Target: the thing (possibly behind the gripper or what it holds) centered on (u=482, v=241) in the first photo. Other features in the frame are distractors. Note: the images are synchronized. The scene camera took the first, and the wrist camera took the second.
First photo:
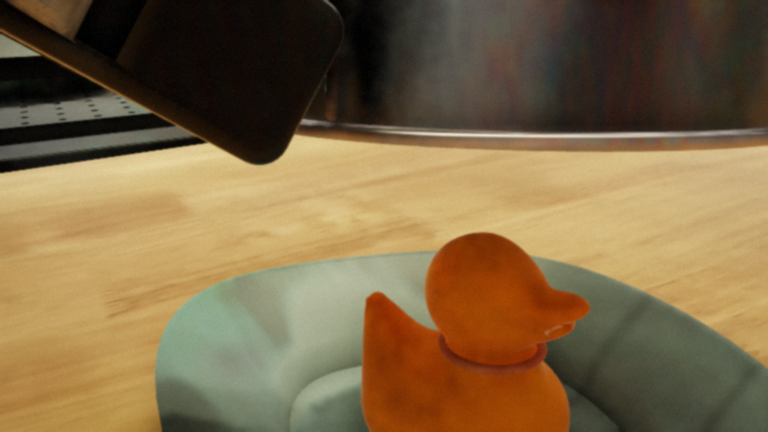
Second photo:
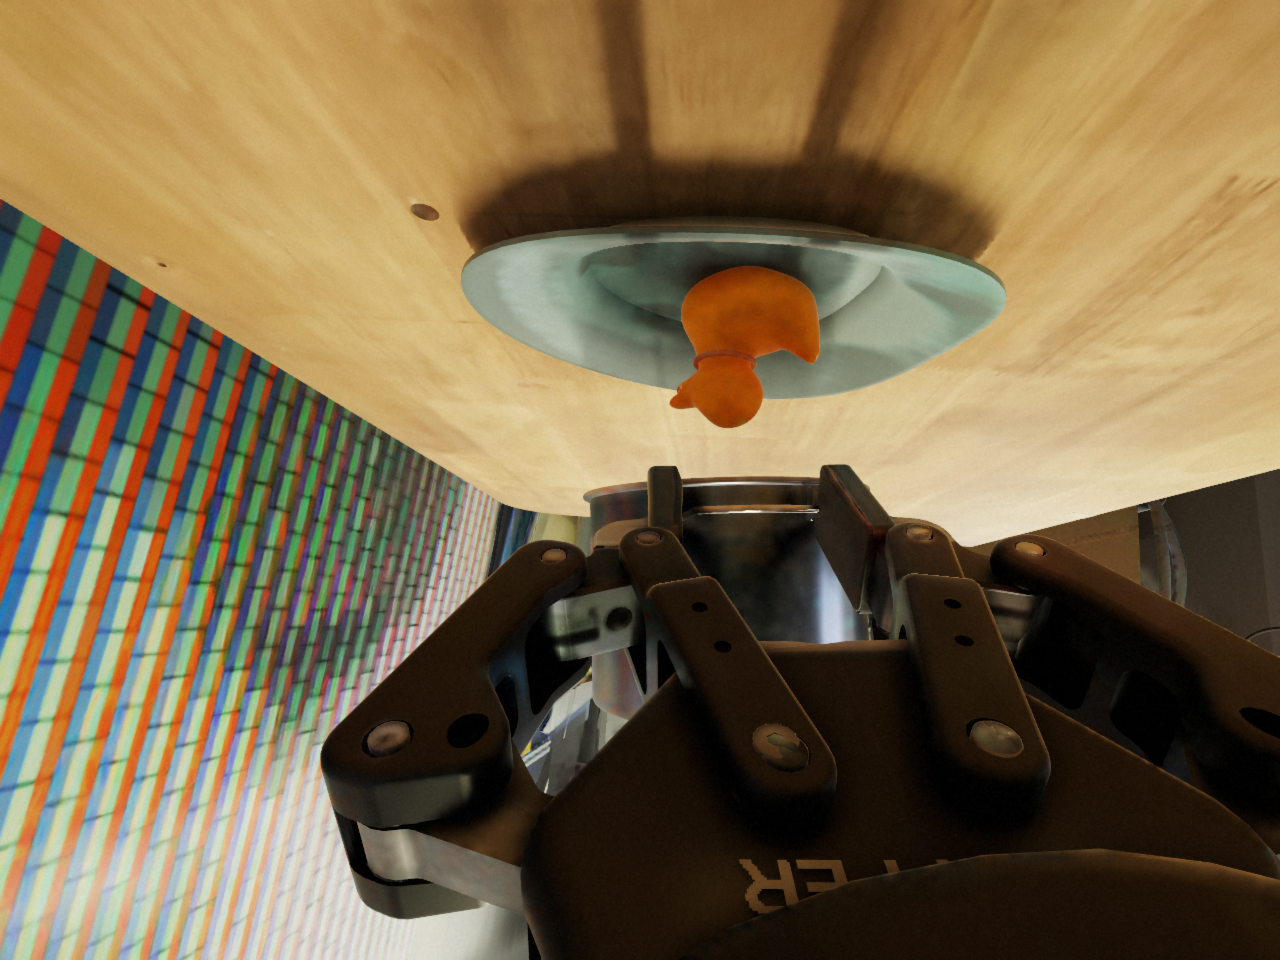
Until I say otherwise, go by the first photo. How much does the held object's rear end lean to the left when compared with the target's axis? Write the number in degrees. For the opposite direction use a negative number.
0

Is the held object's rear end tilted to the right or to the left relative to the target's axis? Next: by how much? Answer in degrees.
0°

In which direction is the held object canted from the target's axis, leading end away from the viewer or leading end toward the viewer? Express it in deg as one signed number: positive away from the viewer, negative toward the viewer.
-8

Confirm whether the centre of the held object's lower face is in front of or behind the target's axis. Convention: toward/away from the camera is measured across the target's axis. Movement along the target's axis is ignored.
Behind

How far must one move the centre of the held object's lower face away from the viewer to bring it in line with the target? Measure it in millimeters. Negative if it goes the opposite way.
-4.1

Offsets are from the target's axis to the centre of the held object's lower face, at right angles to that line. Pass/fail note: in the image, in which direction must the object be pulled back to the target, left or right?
Left

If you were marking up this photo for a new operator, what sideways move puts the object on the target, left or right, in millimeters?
Left, 4.7 mm

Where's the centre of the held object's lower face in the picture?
(511, 121)

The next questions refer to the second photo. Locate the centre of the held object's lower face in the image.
(722, 492)

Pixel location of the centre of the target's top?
(726, 423)

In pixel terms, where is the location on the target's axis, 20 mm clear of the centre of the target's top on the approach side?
(723, 480)

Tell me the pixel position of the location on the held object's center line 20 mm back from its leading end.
(724, 550)

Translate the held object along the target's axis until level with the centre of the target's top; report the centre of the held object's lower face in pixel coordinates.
(726, 428)

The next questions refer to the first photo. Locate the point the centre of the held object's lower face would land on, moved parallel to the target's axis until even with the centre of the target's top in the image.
(506, 234)

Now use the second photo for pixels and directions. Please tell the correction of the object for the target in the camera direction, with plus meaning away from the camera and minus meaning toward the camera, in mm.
-6.2 mm

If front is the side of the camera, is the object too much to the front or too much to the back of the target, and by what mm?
Too much to the back, 6.2 mm.
